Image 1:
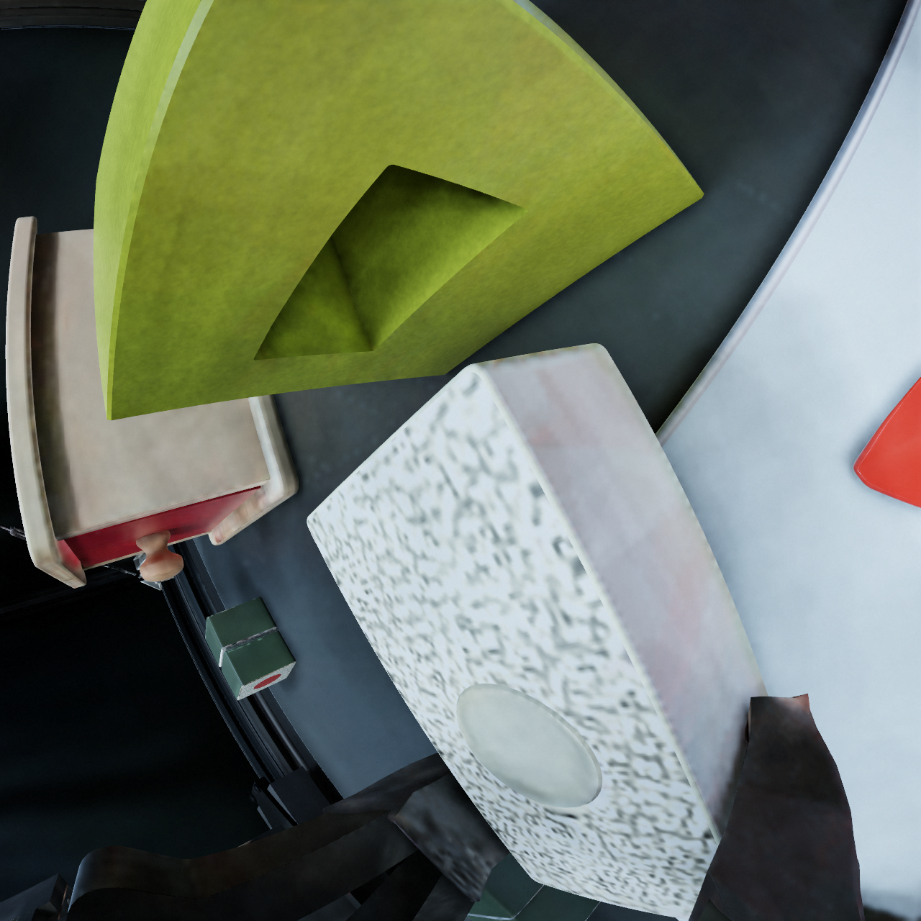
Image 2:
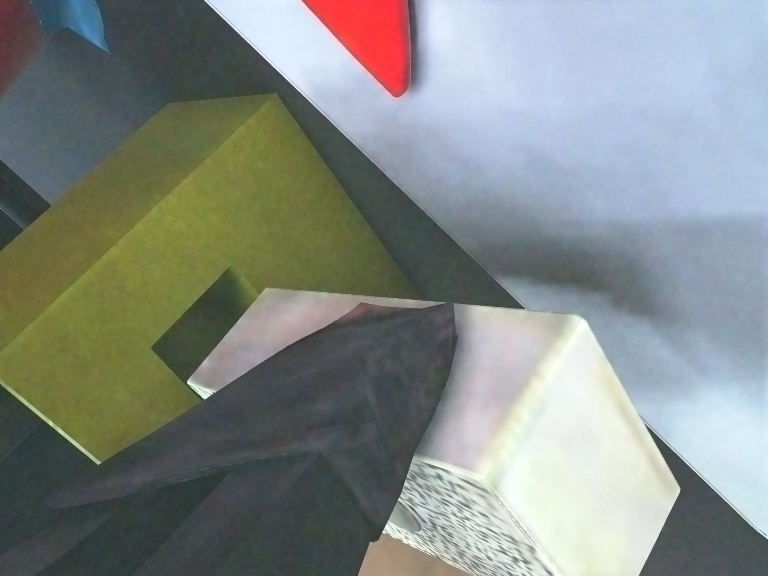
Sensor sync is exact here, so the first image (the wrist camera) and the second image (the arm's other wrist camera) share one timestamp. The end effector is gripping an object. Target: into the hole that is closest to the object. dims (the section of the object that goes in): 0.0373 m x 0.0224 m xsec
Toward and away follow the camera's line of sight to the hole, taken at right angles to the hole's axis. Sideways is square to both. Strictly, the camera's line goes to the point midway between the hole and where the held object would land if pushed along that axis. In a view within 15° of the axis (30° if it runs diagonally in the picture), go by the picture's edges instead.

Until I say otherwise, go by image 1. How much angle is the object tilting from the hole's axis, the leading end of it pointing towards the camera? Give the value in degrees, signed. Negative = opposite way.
0

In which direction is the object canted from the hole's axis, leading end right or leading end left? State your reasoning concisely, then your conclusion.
Leading end at [437, 435]
50 mm back along its center line: [627, 774]
If it were straight, that would be at [585, 793]
The difference has a component of 46.3 px right
At about 7.73 px/mm, that's 46.3 / 7.73 = 6.0 mm
Its rear end leans asin(6.0 / 50) = 7° that way, so its leading end points left
Final answer: Left

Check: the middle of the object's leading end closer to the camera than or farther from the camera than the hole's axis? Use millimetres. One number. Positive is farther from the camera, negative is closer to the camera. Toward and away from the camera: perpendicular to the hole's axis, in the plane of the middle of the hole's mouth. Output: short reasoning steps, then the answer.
Image 1: leading end at [437, 435], hole at [377, 284]
Image 2: leading end at [290, 396], hole at [249, 366]
Let g be the gap along the axis, d the offset away from image 1's camera, and s the offset to the right in image 1
s ≈ -0.1 mm
In image 1 it looks 18.3 mm out along the axis: 0.87 g + 0.5 d = 18.3
In image 2 it looks 9.3 mm out along the axis: 0.52 g + 0.77 d - 0.38 s = 9.3
Solving: g = 23.1 mm, d = -3.6 mm
Final answer: -3.6

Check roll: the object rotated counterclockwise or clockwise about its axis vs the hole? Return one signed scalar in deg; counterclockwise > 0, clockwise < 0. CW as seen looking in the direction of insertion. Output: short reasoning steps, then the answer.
Across its leading end, its midline runs from [361, 462] to [494, 415]
Matched to the hole, that would run from [362, 461] to [493, 416]
So it's rolled about 1° counterclockwise
Final answer: +1
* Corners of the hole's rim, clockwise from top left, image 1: [387, 162], [529, 210], [373, 351], [250, 360]
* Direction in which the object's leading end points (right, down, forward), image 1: [-0.48, -0.87, 0.11]
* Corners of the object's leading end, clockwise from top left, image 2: [263, 286], [379, 410], [314, 501], [183, 380]
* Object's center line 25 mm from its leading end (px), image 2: [368, 418]
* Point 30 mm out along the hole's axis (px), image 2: [326, 404]
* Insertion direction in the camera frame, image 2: [-0.60, -0.15, 0.78]
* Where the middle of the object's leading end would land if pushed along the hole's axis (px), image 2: [233, 368]
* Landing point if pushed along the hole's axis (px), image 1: [371, 271]
